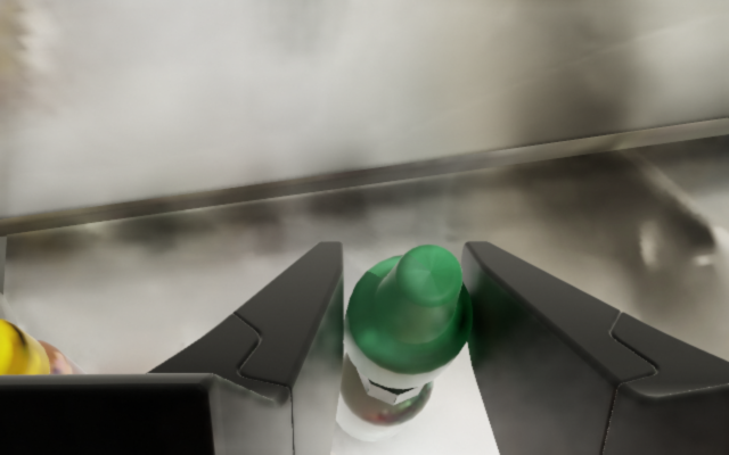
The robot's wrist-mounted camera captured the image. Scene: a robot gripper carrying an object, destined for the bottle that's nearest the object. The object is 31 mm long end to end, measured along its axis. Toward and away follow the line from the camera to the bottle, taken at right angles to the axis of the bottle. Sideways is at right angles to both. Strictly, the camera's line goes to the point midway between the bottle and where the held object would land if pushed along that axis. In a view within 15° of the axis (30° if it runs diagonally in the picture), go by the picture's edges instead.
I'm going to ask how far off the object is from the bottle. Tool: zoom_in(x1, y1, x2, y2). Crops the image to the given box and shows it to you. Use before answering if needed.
zoom_in(270, 195, 530, 455)
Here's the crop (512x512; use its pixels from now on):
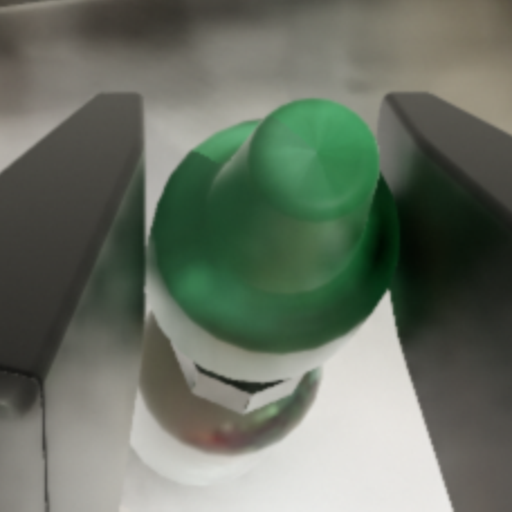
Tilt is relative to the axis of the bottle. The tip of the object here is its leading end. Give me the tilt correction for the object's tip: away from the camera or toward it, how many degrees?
Toward the camera, 1.6°
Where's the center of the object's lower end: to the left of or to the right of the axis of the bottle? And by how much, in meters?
left, 0.0008 m
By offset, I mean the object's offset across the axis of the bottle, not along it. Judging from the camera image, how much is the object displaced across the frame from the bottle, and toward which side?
0.8 mm toward the left
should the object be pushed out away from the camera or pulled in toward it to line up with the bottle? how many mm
pushed out away from the camera, 2.7 mm
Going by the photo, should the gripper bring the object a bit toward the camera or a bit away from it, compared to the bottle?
A bit away from the camera, 2.7 mm.
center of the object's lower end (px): (258, 270)
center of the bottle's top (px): (249, 318)
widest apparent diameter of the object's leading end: 228 px
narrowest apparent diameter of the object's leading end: 221 px
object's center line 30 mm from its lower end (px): (293, 149)
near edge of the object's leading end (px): (217, 379)
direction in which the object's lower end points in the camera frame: [-0.03, 0.42, 0.91]
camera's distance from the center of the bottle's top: 13.8 cm
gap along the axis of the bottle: 0.0250 m
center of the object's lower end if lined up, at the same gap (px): (276, 247)
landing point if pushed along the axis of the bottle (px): (233, 338)
